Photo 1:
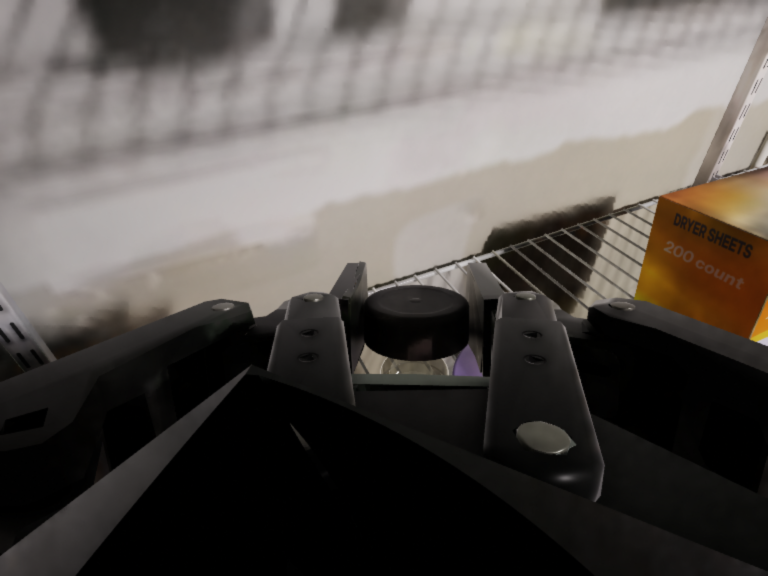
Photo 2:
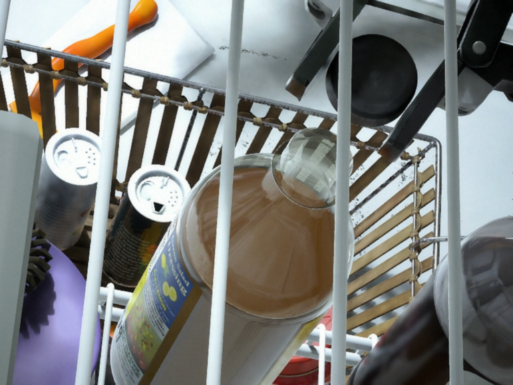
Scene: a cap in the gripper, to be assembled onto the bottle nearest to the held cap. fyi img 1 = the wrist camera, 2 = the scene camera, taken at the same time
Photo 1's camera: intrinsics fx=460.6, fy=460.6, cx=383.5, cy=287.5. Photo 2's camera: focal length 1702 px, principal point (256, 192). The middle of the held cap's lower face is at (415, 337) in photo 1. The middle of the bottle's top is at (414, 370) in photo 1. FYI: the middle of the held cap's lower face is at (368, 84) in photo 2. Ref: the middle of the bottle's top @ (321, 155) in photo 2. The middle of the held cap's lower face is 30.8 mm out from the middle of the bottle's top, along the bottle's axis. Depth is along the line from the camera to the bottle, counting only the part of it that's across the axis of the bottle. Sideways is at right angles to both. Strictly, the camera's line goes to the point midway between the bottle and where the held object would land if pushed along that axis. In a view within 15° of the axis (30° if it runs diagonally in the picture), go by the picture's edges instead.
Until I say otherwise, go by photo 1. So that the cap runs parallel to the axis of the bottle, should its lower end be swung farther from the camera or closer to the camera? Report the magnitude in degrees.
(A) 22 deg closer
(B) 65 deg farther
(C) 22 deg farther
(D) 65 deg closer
C

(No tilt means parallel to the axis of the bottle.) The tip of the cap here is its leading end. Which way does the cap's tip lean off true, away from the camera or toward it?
Toward

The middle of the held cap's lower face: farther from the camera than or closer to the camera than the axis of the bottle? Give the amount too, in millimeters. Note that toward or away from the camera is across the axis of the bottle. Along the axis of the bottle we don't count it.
closer, 13 mm

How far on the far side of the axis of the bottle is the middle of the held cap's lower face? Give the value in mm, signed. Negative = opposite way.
-13
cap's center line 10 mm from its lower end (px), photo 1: (415, 305)
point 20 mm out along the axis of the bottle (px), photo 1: (415, 330)
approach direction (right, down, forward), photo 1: [0.03, 0.76, 0.64]
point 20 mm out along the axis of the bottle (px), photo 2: (340, 125)
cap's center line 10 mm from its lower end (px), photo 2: (374, 76)
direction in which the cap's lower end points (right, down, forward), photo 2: [-0.11, 0.20, 0.97]
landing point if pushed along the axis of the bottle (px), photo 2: (338, 131)
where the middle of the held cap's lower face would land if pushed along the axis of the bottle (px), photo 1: (414, 401)

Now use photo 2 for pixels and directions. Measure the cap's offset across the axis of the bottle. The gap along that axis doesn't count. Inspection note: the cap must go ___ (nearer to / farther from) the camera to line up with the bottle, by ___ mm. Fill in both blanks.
Nearer to, 13 mm

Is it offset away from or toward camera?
Away

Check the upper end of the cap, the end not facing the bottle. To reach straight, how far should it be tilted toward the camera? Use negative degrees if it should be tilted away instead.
-22°

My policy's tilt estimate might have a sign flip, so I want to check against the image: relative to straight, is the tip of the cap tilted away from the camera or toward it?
The tip is tilted away from the camera.
